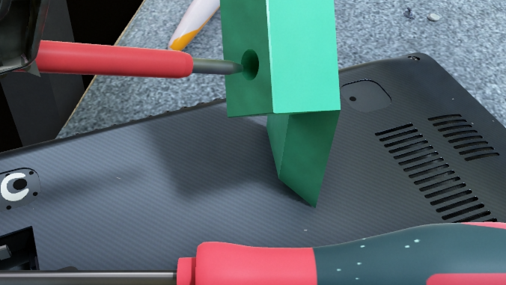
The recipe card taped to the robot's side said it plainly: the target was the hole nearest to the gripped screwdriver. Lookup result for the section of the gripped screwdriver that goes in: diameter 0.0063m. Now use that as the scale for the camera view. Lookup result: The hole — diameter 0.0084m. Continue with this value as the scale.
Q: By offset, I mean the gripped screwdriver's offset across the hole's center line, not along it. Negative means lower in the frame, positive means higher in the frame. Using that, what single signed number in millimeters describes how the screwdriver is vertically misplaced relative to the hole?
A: -1 mm

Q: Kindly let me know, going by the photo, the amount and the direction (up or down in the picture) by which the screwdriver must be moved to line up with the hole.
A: Up, 1 mm

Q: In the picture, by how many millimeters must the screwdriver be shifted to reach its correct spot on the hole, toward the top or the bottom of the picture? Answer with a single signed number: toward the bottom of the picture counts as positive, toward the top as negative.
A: -1 mm

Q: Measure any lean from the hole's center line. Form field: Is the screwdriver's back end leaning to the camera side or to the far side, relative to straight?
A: The back end leans 4° to the camera side.

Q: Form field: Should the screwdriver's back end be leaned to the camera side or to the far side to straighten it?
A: The back end should be leaned 4° to the far side.

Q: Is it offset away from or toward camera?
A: Toward

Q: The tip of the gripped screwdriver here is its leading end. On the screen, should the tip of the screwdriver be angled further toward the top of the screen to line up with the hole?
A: Yes
